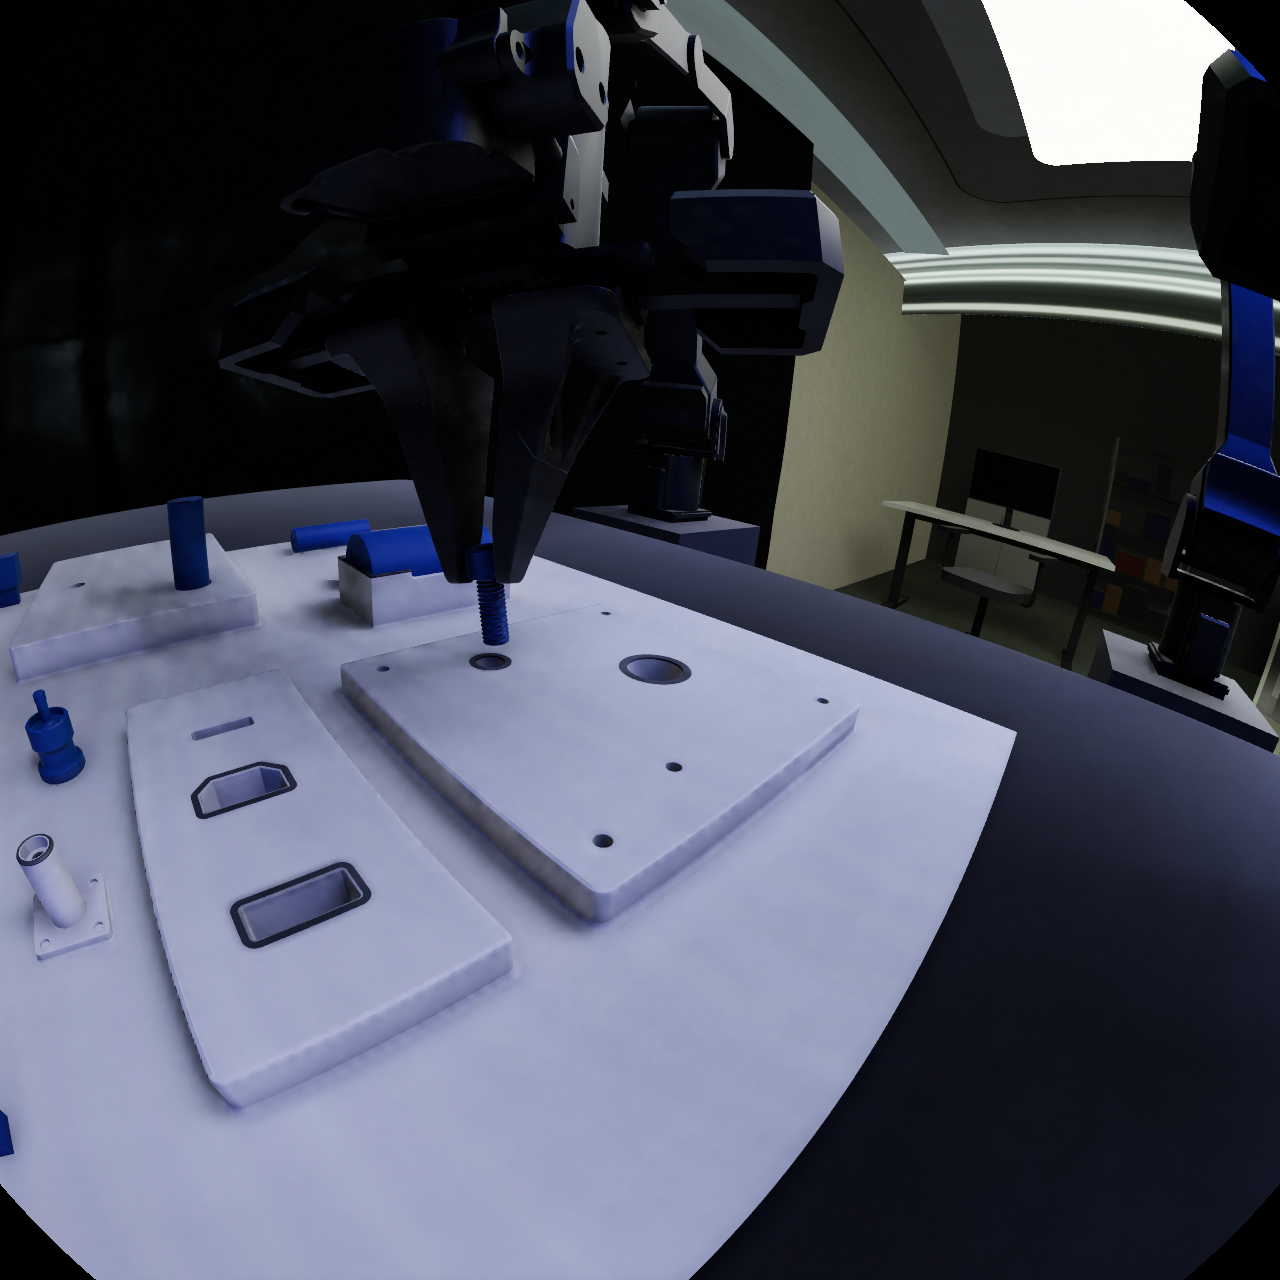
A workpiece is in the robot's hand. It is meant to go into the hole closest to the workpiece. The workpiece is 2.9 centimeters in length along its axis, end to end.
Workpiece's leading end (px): (496, 641)
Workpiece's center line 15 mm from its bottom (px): (491, 592)
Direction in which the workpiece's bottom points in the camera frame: [0.02, 0.93, 0.37]
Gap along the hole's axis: 5.1 mm
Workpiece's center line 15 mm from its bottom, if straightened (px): (497, 592)
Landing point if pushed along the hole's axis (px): (496, 657)
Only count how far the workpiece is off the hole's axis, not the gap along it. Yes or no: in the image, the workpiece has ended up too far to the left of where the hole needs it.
No
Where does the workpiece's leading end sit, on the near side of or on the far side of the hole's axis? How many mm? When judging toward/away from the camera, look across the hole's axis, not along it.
Far side, 3.3 mm
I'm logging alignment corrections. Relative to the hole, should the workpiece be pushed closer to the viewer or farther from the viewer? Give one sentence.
It should be pushed closer to the viewer.
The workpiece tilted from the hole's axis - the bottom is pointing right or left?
Right
